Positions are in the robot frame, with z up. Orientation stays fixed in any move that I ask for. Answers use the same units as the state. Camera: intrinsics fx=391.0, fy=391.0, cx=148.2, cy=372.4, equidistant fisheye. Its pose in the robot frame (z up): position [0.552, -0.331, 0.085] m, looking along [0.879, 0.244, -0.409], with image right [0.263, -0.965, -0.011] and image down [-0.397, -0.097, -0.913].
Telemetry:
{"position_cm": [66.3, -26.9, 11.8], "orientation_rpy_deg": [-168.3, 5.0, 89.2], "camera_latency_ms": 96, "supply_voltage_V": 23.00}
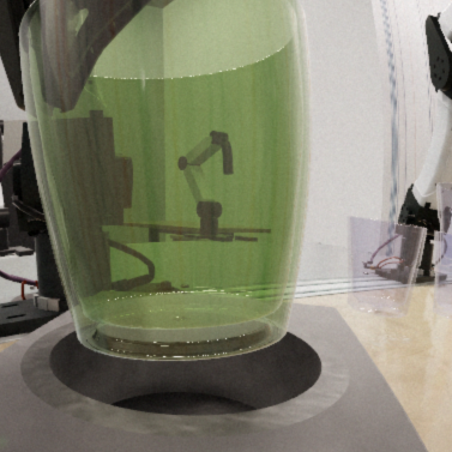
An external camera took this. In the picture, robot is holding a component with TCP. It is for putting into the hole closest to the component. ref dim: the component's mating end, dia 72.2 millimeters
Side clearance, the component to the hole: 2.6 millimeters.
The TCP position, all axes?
[66.3, -26.9, 11.8]
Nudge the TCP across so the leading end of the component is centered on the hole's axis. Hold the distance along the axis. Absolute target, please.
[65.8, -27.1, 11.8]
